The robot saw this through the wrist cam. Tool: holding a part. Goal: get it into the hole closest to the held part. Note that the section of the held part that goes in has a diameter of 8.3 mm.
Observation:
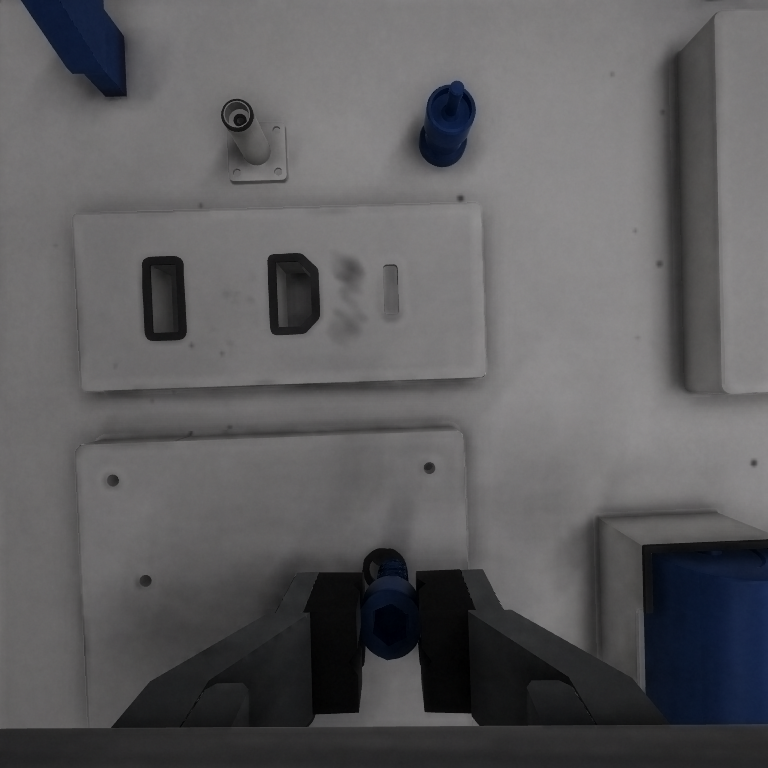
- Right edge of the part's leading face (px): (407, 573)
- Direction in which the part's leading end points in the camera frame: [0.04, 0.17, 0.98]
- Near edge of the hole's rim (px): (383, 554)

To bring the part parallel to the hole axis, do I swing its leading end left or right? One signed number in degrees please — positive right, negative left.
-3

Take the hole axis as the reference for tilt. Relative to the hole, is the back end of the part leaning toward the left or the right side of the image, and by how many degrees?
Toward the left side, 3 degrees
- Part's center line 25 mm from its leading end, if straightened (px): (397, 639)
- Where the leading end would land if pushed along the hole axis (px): (392, 563)

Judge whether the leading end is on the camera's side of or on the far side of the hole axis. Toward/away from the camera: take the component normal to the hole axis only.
Camera's side

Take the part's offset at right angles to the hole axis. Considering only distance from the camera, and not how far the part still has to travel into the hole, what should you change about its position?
Move it farther from the camera
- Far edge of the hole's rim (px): (385, 584)
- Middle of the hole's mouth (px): (384, 569)
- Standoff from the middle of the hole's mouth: 5.4 mm

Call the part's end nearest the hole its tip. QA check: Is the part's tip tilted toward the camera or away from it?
The tip is tilted 11° away from the camera.
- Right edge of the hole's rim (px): (400, 568)
